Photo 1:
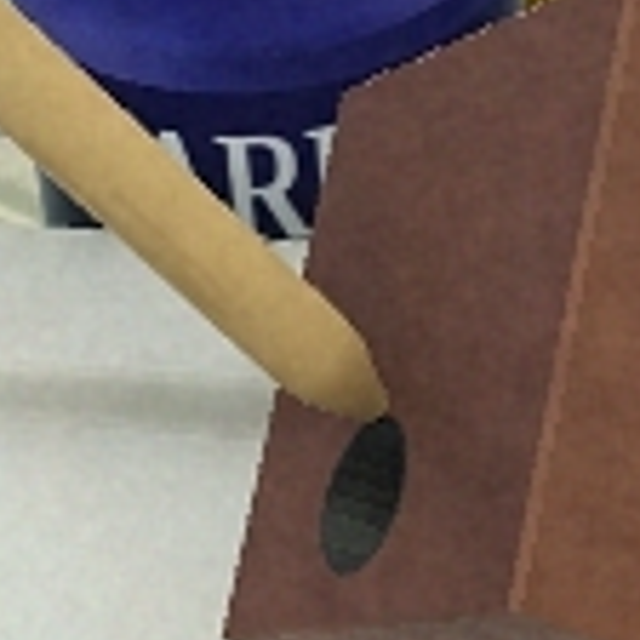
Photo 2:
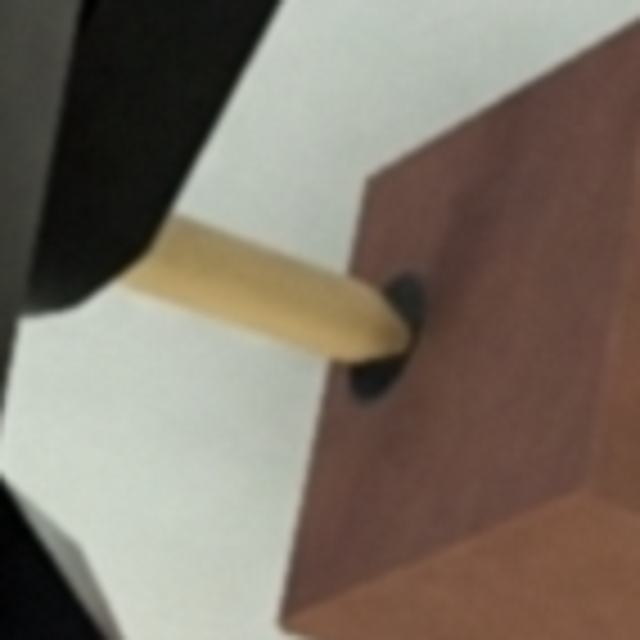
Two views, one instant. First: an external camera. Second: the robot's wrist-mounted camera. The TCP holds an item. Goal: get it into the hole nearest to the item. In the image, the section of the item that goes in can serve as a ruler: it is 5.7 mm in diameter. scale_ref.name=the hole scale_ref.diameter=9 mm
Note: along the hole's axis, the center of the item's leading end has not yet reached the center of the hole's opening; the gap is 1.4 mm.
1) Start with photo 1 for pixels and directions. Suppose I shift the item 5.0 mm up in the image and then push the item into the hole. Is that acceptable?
Not yet. That move goes the wrong way. Swing the item's tail end 20° down in the image and 7° away from the camera, pivoting on its leading end. Move the item 5.0 mm down in the image. Then guide it straight in.
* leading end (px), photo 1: [375, 410]
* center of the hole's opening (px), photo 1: [363, 494]
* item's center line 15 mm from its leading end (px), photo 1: [209, 255]
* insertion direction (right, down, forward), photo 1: [0.90, 0.34, 0.28]
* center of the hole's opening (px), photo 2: [386, 338]
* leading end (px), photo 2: [399, 339]
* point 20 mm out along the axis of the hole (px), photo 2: [136, 234]
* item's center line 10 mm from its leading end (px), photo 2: [300, 303]
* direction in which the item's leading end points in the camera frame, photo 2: [0.67, 0.28, 0.69]
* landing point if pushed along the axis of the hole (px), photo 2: [416, 346]
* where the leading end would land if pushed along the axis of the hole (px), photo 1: [394, 417]
